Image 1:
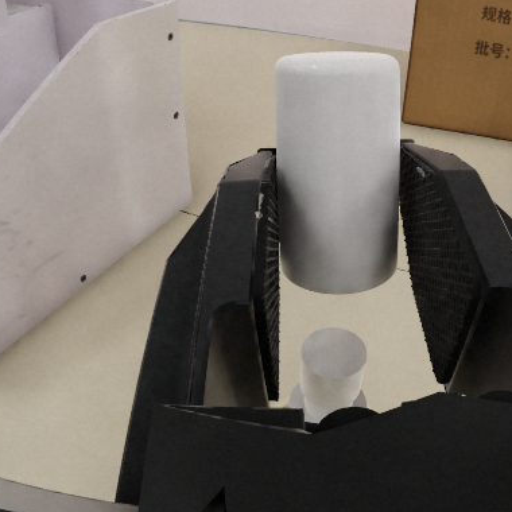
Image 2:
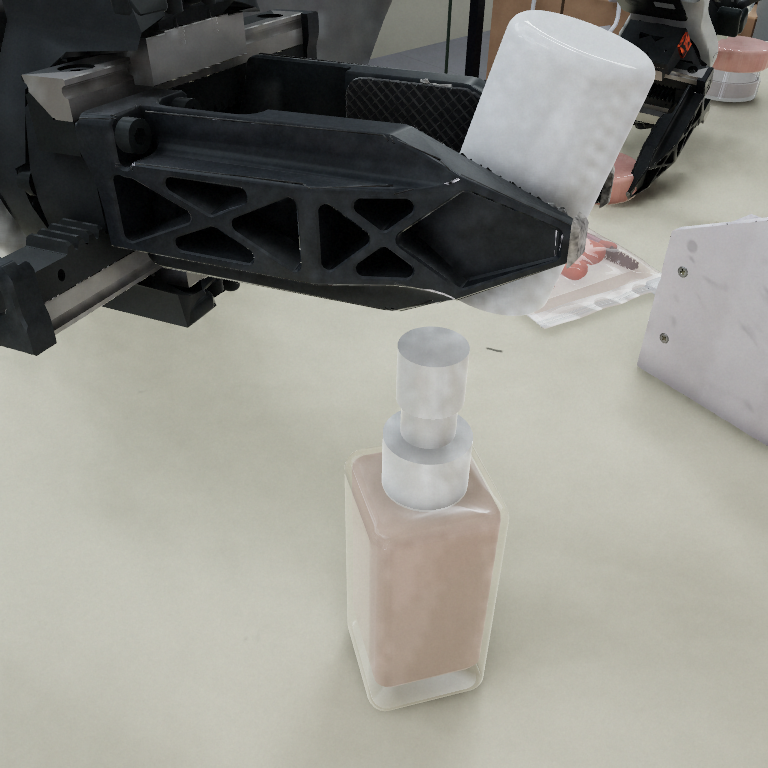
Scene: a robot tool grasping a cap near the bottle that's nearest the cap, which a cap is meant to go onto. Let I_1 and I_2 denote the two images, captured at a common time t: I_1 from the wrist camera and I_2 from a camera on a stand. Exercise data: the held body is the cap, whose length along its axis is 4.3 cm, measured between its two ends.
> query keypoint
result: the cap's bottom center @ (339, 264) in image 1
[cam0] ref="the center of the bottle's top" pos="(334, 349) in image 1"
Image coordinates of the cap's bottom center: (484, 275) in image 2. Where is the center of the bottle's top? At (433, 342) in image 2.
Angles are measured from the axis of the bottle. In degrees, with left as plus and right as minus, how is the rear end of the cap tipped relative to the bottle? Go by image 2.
-15°
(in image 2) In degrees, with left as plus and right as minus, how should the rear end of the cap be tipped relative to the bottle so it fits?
+15°
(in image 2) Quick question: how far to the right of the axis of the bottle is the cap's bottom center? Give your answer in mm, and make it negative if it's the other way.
8.5
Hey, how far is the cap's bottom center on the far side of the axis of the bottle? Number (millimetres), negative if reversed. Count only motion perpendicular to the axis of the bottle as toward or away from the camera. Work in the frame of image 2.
-3.2
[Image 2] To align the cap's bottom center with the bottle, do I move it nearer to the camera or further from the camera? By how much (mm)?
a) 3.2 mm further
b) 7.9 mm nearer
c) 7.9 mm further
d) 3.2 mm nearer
a
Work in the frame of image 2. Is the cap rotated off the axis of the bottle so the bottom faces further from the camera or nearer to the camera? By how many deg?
Further, 1°
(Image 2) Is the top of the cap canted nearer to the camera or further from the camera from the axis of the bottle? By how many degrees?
Nearer, 1°
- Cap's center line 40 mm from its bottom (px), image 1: (336, 69)
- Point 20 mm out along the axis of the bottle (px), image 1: (341, 287)
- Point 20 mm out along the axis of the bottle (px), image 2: (439, 251)
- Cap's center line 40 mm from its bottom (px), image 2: (579, 54)
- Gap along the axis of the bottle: 17.6 mm
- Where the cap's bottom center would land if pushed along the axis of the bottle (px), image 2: (476, 355)
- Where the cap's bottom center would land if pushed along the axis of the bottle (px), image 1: (333, 319)
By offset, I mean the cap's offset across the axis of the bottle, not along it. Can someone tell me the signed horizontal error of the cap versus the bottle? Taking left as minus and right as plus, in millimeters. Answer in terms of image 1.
-0.9 mm
